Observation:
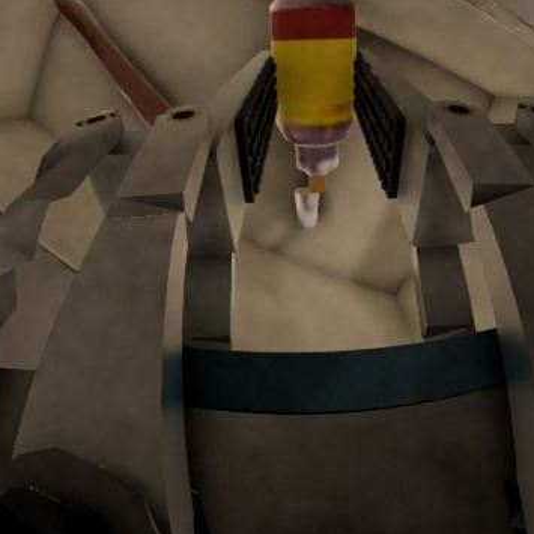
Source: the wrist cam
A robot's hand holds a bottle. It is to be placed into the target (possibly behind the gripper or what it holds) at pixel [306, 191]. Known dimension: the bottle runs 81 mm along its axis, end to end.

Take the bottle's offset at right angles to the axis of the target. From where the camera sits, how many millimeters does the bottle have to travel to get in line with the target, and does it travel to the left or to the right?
5.1 mm, to the left

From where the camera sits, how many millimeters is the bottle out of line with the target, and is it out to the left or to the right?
5.1 mm, to the right

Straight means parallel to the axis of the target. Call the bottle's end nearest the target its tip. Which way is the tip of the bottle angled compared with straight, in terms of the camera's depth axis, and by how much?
Away from the camera, 9.9°
